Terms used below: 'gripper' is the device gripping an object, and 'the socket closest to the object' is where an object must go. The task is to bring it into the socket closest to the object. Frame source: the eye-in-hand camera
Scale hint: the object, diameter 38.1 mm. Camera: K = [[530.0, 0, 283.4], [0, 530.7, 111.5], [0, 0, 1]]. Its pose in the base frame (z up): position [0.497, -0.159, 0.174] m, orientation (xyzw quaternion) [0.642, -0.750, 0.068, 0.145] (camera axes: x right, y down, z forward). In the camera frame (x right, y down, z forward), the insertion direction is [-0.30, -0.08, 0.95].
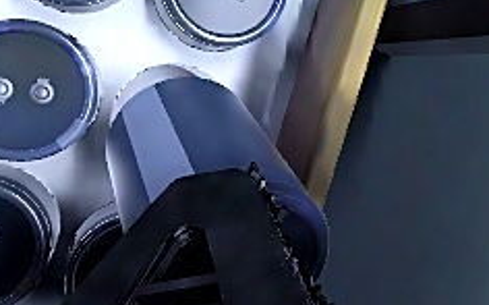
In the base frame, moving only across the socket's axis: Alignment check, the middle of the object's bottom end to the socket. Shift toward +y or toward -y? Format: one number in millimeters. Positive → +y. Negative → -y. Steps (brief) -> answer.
Move to the right ≈ 2.0 mm, along [-0.14, -0.99, 0.00]
Move toward the bottom of the picture ≈ -0.6 mm, along [-0.99, 0.14, 0.00]
y: 2.0 × -0.99 + -0.6 × 0.14 = -2.1 mm
Answer: -2.1
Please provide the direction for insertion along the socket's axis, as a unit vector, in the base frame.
[0.00, 0.00, -1.00]
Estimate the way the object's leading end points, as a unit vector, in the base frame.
[0.40, 0.06, -0.91]
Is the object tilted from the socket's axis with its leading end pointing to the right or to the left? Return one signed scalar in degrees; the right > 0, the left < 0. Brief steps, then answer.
Leading end at (180, 140)
10 mm back along its center line: (190, 161)
If it were straight, that would be at (185, 146)
The difference has a component of 4.8 px to the right
At about 4.07 px/mm, that's 4.8 / 4.07 = 1.2 mm
Its rear end leans asin(1.2 / 10) = 7° that way, so its leading end points to the left
Answer: -7
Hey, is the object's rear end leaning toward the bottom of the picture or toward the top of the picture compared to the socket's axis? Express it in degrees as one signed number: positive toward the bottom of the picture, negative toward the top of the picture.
23
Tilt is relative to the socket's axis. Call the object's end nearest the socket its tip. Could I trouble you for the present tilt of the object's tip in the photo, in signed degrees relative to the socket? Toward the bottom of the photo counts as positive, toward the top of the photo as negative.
-23°
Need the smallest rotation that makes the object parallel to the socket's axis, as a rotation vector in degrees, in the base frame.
[-4, 24, 0]
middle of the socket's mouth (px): (174, 124)
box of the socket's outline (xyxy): [110, 63, 234, 184]
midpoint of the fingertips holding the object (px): (251, 239)
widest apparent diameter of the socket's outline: 123 px
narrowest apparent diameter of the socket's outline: 119 px
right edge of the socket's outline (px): (234, 122)
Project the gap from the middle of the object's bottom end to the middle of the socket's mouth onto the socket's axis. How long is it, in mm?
Can't tell exactly when looking along the axis: probably 29 to 48 mm. A look from the side would help.
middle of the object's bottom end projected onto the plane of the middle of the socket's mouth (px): (168, 126)
